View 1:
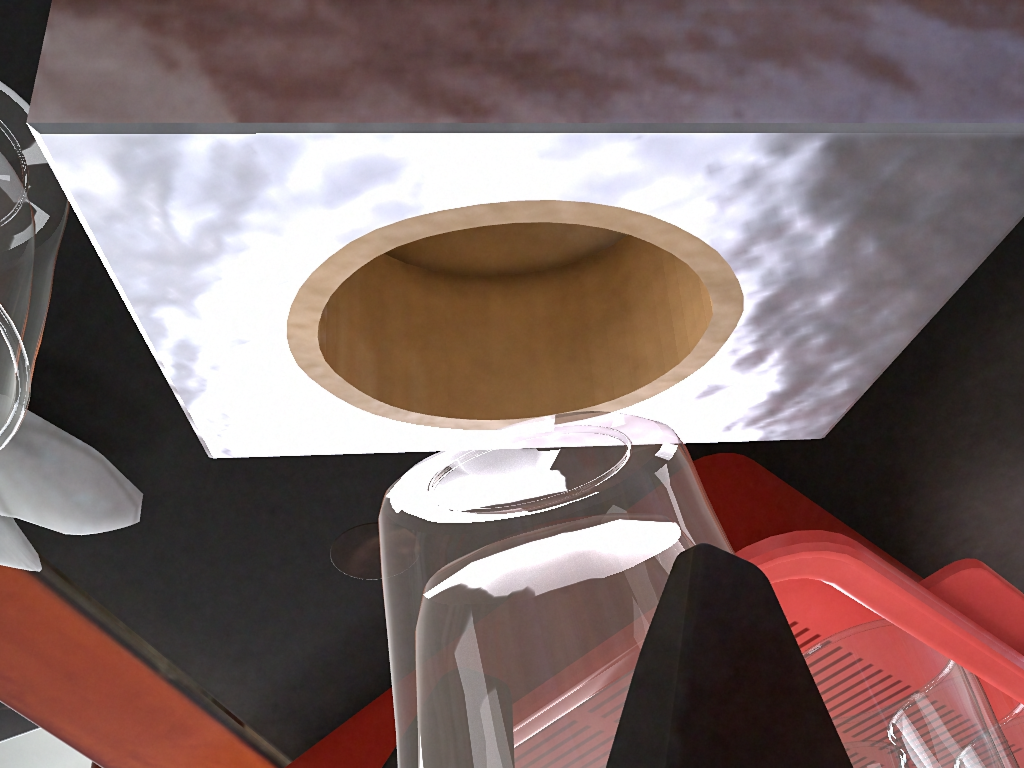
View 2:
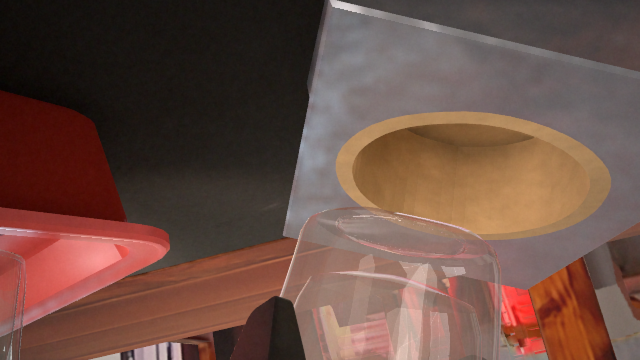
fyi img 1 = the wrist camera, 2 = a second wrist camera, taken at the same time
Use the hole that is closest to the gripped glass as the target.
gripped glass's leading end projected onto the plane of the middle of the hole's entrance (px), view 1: (526, 380)
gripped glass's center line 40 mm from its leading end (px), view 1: (599, 749)
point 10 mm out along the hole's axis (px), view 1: (520, 401)
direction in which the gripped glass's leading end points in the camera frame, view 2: [0.21, -0.92, 0.32]
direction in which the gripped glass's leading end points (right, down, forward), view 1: [-0.20, -0.89, 0.42]
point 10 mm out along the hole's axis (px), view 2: (460, 224)
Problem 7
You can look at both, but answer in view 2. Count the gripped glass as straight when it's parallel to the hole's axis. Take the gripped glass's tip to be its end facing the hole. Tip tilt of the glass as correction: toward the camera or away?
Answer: As correction, the tip should be tilted 8° away from the camera.
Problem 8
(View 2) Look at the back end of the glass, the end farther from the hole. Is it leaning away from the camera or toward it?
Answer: Away
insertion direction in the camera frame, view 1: [-0.07, -0.89, 0.45]
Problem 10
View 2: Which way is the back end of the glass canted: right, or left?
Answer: It's canted left.
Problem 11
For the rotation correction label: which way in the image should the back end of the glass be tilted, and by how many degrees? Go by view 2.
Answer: Right, 3°
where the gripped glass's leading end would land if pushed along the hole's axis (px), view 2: (408, 180)
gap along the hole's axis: 14 mm
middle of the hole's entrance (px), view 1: (515, 338)
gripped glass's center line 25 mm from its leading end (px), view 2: (382, 341)
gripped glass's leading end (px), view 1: (533, 467)
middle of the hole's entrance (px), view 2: (464, 187)
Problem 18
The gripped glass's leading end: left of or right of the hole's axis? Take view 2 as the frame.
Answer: left
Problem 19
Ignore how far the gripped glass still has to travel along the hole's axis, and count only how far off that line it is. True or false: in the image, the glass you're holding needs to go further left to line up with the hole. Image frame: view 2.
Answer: False
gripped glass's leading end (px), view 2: (401, 233)
